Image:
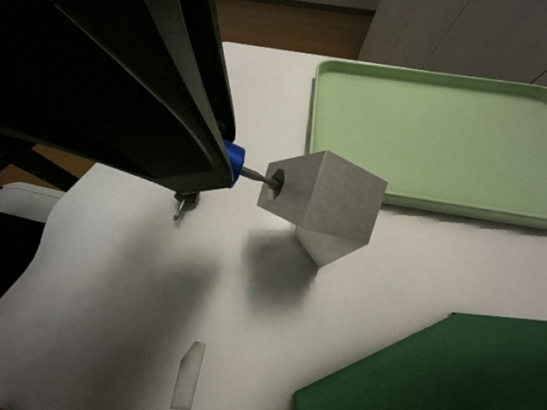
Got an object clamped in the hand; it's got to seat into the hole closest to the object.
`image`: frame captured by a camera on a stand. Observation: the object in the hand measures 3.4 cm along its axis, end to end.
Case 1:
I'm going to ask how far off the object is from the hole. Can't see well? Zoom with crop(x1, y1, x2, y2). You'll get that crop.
crop(220, 120, 340, 240)
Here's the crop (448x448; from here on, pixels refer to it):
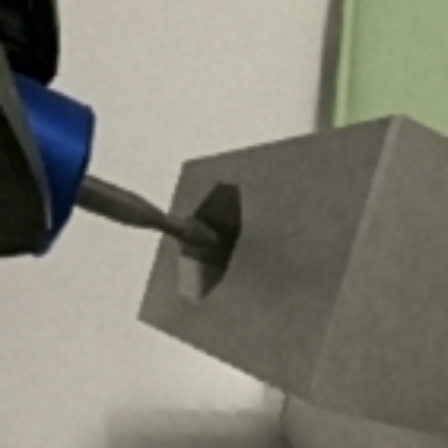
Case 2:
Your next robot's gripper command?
Move the object 0.0041 m away from the camera. Then guide it straight in.
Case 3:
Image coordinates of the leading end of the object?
[214, 242]
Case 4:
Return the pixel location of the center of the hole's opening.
[207, 242]
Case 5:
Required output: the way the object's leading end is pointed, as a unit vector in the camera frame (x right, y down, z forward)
[0.86, 0.28, 0.43]
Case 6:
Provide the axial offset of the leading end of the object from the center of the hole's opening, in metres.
0.0009
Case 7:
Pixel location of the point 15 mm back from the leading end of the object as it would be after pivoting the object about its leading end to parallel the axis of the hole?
[103, 203]
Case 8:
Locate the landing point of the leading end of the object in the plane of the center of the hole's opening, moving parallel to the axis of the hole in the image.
[220, 244]
